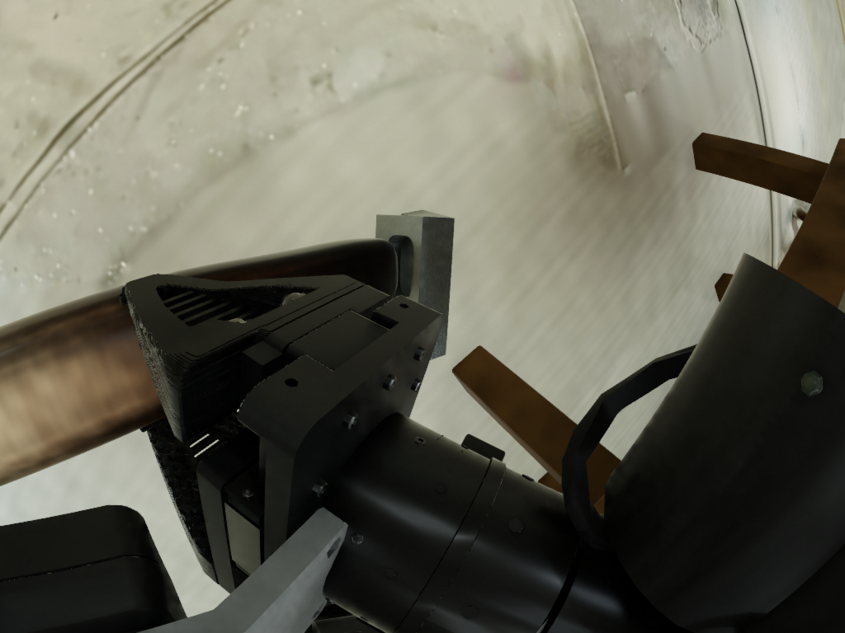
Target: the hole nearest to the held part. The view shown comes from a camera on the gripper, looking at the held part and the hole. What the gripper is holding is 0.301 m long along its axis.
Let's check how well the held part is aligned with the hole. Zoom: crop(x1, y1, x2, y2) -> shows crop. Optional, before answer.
crop(340, 200, 460, 320)
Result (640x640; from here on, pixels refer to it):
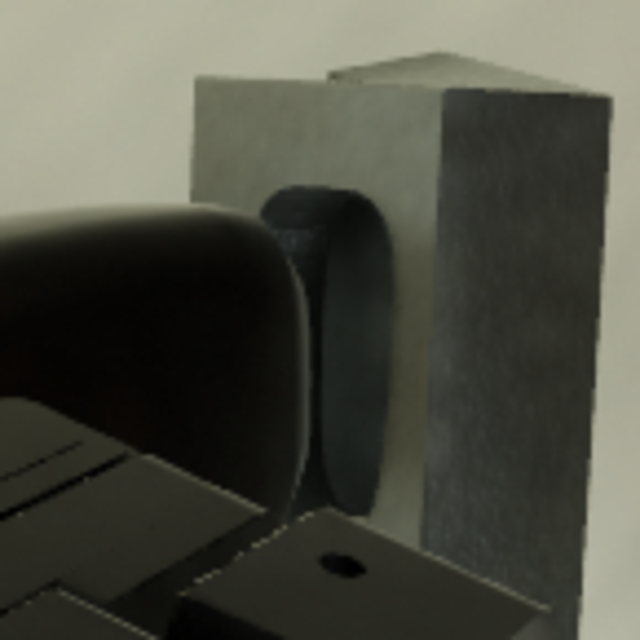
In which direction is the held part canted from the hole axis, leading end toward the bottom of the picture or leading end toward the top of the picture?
Up
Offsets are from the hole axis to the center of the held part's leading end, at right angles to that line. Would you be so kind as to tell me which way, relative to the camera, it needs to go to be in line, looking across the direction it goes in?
Away from the camera
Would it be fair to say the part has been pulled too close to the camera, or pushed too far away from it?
pulled
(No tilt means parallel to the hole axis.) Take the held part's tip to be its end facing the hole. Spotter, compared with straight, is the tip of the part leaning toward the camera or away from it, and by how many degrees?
Away from the camera, 7°
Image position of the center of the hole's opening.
(313, 363)
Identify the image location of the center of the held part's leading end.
(261, 367)
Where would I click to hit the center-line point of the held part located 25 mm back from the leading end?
(116, 412)
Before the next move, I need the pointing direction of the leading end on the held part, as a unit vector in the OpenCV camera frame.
[0.55, -0.28, 0.79]
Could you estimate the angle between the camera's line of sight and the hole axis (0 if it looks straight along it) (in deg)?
45°
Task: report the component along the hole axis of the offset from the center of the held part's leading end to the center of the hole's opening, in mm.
10.5 mm
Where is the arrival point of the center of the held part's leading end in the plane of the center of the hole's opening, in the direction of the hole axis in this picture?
(326, 361)
